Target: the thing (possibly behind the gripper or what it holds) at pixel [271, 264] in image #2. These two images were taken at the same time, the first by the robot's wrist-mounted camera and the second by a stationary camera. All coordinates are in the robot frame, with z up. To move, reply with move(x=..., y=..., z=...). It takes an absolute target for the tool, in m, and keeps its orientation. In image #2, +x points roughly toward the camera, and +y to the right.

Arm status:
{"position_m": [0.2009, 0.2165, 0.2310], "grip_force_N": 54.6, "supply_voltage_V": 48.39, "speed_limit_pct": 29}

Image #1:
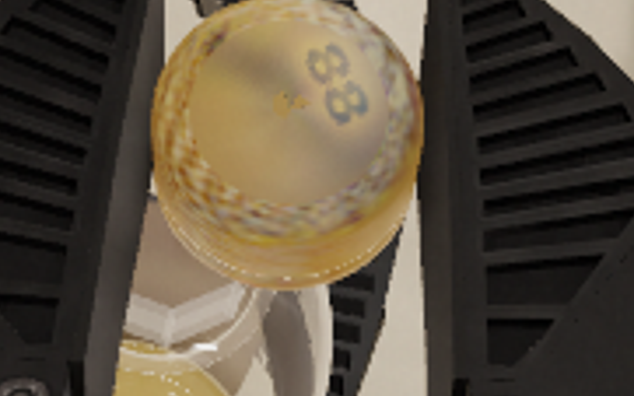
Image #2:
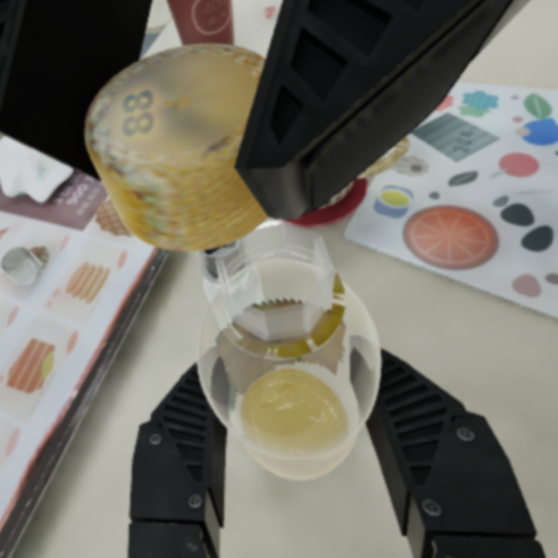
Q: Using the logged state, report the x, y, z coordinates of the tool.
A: [0.2009, 0.2165, 0.2310]

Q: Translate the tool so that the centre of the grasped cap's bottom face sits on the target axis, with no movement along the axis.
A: move(x=0.2064, y=0.2272, z=0.2310)

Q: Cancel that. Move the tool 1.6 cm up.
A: move(x=0.2009, y=0.2165, z=0.2470)
